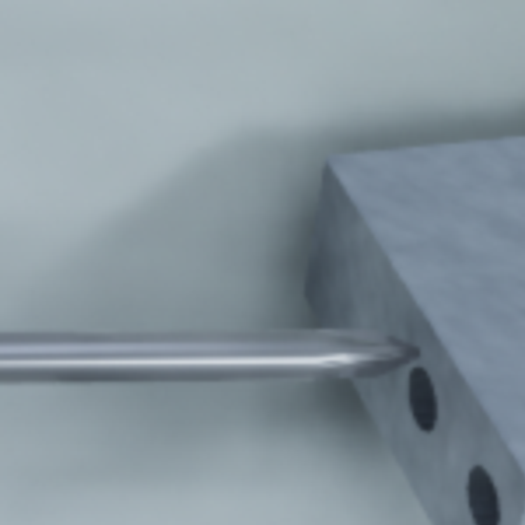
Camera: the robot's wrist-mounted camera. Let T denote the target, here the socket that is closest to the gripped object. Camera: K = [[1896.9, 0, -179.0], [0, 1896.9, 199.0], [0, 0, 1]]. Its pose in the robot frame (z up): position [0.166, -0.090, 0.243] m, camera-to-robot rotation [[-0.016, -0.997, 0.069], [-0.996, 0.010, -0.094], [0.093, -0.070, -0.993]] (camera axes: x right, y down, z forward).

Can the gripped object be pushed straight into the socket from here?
Not yet. Swing the gripped object's rear end 5.3° toward the bottom of the picture and 4.2° further from the camera, pivoting on its leading end. Move the gripped object 5 mm toward the bottom of the picture and 2 mm further from the camera. Then push it straight in.

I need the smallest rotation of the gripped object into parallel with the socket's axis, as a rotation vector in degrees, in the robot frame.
[-4, 0, 6]

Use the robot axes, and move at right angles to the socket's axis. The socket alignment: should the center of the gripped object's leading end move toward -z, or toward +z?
-z

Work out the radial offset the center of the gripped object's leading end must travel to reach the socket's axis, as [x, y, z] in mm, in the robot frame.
[-5.3, -0.5, -1.9]
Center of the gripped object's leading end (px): (417, 353)
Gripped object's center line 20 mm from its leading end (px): (247, 354)
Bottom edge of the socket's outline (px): (427, 433)
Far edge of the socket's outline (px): (409, 400)
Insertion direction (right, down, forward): [0.99, -0.10, 0.10]
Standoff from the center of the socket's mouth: 1 mm
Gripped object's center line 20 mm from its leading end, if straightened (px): (244, 372)
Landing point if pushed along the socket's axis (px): (423, 352)
